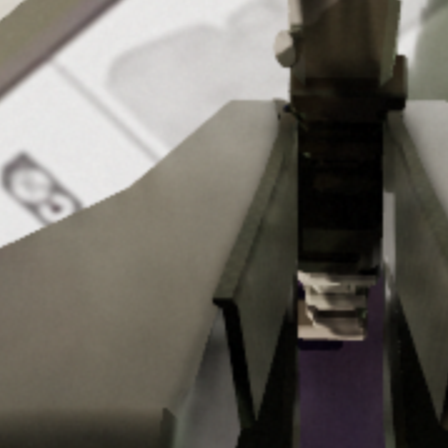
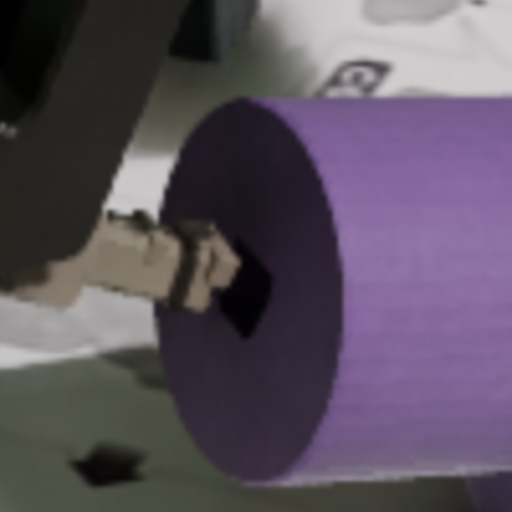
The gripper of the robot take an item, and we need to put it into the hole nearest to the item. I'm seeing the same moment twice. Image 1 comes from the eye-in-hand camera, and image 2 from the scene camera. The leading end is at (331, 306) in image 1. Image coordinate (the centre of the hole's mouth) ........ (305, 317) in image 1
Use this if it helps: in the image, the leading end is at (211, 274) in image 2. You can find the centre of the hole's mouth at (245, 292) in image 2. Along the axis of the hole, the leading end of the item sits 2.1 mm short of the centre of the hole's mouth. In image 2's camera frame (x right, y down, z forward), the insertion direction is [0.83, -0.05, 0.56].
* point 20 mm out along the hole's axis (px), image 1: (289, 167)
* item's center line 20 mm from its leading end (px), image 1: (334, 200)
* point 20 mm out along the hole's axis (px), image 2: (31, 300)
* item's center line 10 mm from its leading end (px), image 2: (111, 250)
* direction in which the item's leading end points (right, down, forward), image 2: [0.78, 0.18, 0.60]
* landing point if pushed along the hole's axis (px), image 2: (232, 273)
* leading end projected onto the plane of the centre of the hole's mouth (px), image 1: (333, 320)

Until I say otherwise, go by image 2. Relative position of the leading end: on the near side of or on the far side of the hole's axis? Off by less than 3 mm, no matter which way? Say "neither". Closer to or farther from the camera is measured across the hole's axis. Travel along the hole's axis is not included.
neither

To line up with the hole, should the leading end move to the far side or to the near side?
near side

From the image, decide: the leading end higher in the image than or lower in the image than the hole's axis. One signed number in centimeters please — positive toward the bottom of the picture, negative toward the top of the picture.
-0.16

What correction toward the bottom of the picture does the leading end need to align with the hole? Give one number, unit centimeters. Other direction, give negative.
0.16

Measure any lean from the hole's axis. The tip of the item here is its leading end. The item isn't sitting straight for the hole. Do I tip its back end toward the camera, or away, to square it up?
Away

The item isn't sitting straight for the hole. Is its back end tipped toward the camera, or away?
Toward

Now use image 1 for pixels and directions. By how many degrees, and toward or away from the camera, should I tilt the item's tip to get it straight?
13 degrees, toward the camera.

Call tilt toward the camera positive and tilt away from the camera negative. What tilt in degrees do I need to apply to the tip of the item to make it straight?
+13°

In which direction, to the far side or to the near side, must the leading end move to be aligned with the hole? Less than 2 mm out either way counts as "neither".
neither

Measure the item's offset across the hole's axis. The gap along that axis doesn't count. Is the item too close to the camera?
Yes.

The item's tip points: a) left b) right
a

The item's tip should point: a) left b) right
b
